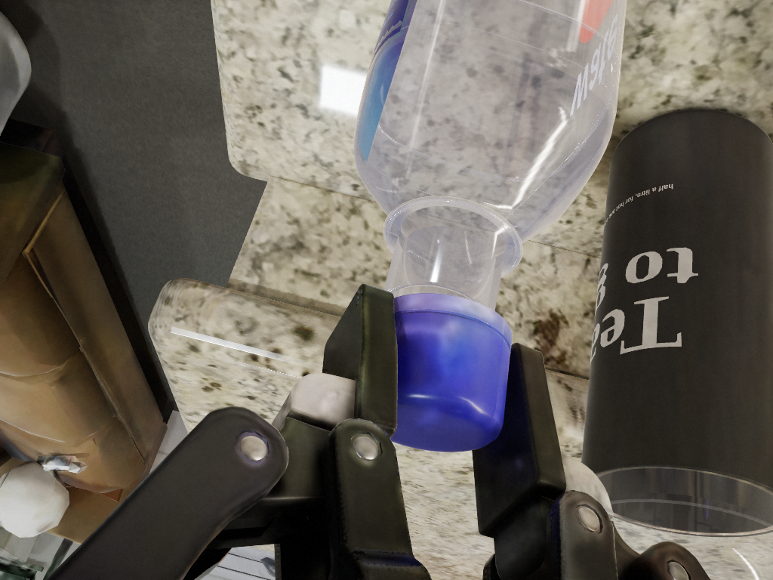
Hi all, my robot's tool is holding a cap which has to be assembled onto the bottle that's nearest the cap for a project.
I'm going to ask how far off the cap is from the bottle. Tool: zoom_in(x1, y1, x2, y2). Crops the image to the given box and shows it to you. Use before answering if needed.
zoom_in(320, 270, 560, 510)
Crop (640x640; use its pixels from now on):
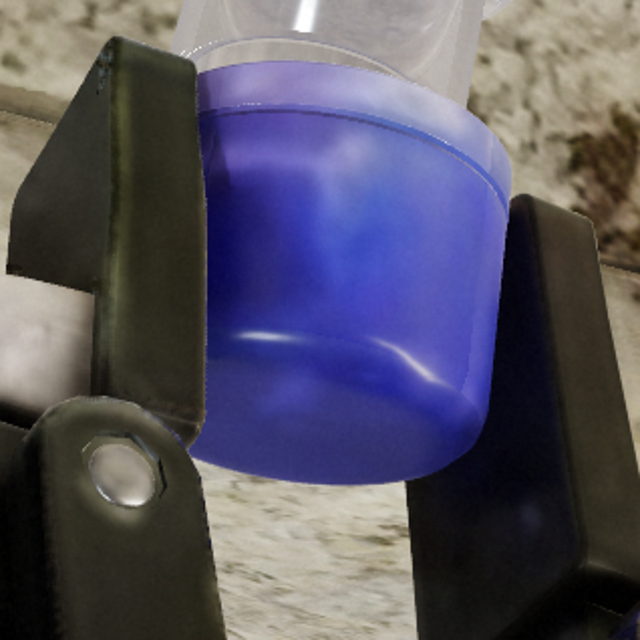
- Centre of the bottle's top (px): [310, 114]
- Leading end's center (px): [323, 157]
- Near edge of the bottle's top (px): [326, 35]
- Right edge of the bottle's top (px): [459, 147]
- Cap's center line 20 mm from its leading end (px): [292, 384]
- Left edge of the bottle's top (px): [162, 81]
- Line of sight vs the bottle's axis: 60 degrees
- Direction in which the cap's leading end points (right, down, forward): [0.16, -0.85, 0.51]
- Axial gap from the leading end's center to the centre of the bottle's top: 3.9 mm
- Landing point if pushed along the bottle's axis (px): [332, 116]
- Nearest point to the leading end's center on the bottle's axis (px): [301, 154]
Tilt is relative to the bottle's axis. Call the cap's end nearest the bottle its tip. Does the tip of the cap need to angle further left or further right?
Further right
